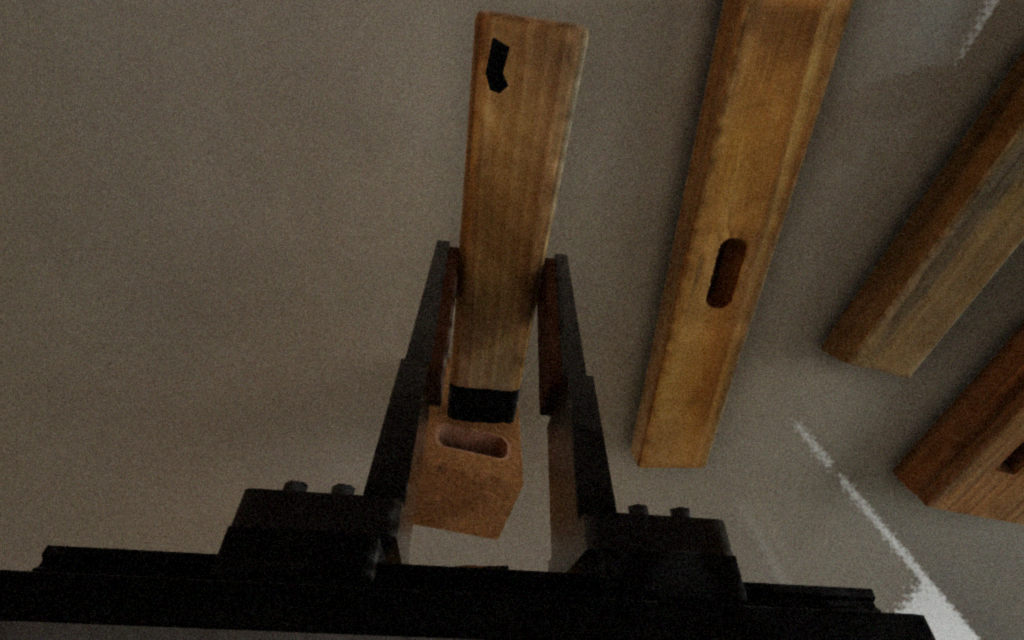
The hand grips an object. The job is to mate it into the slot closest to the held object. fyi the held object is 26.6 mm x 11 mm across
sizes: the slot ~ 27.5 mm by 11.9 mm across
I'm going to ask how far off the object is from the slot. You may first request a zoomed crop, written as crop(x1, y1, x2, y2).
crop(280, 130, 650, 500)
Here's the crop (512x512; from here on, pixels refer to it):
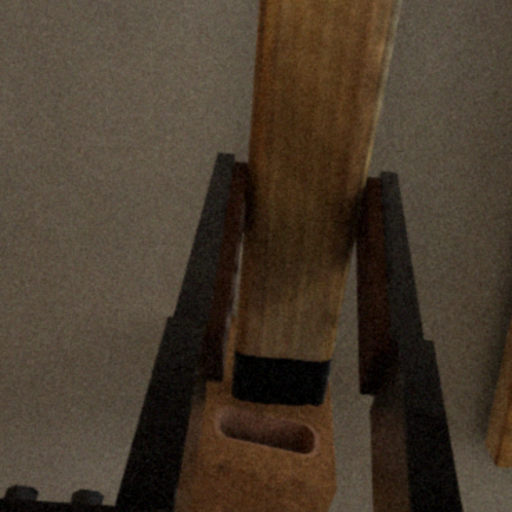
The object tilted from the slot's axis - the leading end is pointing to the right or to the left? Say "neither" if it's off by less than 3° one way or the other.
right
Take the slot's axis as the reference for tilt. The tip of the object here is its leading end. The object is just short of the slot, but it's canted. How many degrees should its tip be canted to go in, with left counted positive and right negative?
+9°
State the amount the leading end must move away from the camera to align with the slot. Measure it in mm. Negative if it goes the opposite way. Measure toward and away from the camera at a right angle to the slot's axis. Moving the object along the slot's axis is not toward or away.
-6.2
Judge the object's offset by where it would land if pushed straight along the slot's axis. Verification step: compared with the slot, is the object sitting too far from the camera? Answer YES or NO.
YES
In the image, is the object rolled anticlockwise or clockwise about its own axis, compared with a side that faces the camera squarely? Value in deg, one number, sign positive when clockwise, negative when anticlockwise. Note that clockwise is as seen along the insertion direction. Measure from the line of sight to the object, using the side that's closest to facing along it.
-4
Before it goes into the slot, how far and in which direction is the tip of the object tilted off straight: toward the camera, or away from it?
10° away from the camera
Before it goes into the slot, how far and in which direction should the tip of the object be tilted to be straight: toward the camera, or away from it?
10° toward the camera
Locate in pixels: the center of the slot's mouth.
(268, 430)
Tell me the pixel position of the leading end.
(278, 392)
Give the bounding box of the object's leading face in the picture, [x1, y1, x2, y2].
[231, 376, 324, 409]
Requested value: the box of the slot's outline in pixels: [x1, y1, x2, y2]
[219, 408, 314, 453]
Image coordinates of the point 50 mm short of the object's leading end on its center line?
(297, 251)
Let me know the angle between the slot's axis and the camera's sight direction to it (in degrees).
48°
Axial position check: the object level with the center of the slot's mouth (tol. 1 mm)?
no
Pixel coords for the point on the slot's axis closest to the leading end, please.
(276, 407)
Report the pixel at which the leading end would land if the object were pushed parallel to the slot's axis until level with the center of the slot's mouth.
(269, 415)
